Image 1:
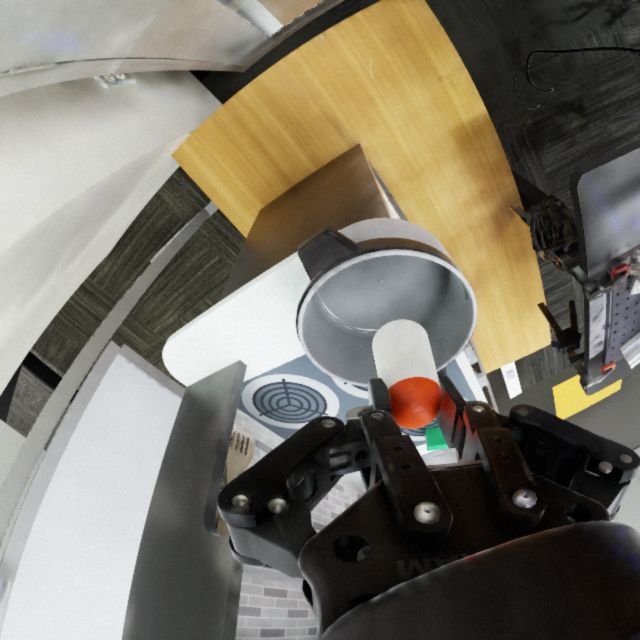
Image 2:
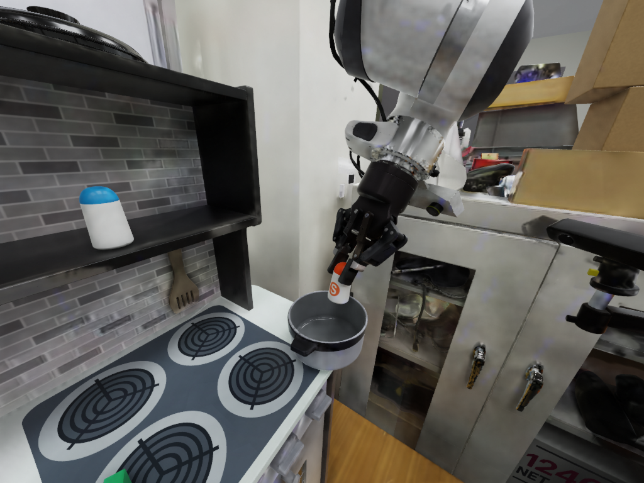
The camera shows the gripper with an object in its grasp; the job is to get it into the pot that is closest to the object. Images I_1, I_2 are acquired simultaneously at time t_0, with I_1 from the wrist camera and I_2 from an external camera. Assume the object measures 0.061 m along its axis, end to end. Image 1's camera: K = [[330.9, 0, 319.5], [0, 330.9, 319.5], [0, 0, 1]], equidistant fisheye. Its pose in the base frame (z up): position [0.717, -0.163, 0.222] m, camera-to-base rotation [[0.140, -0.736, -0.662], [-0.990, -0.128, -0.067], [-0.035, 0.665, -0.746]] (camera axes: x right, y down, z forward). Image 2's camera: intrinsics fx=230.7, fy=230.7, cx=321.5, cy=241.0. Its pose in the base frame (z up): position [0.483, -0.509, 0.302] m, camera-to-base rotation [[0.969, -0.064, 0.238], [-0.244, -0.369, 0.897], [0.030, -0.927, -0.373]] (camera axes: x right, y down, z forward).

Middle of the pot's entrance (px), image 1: (389, 332)
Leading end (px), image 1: (399, 340)
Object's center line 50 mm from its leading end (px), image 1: (413, 403)
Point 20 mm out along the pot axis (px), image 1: (393, 354)
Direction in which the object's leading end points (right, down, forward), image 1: [0.05, -0.55, 0.83]
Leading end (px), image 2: (337, 298)
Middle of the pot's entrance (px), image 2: (328, 312)
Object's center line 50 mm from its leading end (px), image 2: (343, 269)
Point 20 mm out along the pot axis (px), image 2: (328, 302)
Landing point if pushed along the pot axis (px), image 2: (337, 310)
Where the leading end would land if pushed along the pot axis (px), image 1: (394, 314)
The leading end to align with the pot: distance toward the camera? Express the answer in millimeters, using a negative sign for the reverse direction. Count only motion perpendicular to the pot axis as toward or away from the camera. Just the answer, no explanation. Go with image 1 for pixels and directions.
-14
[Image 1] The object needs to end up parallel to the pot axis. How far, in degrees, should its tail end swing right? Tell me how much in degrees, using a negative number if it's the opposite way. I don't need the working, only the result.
-1
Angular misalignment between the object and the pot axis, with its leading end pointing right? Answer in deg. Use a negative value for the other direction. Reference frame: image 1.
-1
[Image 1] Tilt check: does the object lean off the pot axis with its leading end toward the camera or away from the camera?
Away
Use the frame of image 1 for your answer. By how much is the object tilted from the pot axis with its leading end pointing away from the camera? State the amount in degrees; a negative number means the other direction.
8
